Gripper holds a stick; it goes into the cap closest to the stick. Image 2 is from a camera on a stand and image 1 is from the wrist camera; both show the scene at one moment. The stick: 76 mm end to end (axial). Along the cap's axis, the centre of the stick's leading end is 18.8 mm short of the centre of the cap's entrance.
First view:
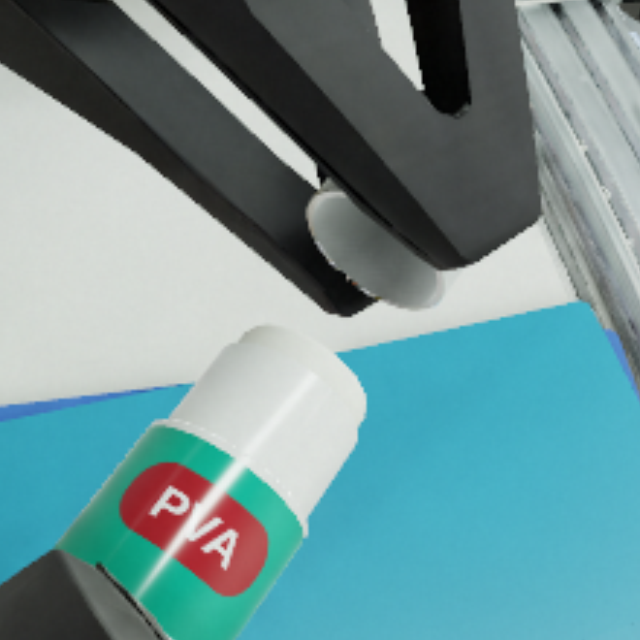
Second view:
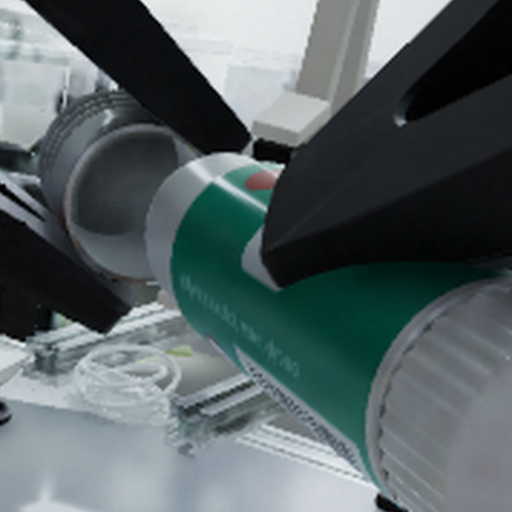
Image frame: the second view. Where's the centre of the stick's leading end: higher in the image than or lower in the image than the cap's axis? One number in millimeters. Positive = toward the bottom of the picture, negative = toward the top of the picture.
-2.1
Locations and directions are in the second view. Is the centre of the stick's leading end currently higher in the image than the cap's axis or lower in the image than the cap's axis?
Higher
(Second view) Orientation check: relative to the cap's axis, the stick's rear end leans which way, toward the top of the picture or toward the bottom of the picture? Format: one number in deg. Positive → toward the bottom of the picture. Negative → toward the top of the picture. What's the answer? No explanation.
-3
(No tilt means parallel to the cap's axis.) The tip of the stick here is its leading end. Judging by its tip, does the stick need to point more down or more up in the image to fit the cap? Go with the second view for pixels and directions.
up
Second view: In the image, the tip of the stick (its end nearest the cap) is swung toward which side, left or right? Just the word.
left
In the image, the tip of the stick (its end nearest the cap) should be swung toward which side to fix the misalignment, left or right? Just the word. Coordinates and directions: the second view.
right
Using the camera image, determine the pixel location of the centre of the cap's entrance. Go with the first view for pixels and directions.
(373, 252)
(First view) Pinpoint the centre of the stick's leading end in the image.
(306, 372)
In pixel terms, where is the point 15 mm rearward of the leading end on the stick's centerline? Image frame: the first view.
(228, 479)
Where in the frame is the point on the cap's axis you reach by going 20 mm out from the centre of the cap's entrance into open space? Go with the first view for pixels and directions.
(275, 375)
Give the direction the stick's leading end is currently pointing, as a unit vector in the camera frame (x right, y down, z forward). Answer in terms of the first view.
[0.57, -0.71, 0.40]
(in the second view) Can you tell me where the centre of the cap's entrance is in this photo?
(143, 206)
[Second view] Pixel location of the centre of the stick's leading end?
(210, 228)
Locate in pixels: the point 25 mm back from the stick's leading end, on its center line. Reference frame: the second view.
(293, 283)
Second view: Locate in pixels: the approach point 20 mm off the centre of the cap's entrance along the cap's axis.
(181, 254)
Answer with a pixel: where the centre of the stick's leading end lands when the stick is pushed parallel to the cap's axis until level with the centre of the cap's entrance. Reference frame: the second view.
(171, 185)
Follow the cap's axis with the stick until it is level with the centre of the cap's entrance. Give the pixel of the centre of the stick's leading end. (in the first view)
(399, 253)
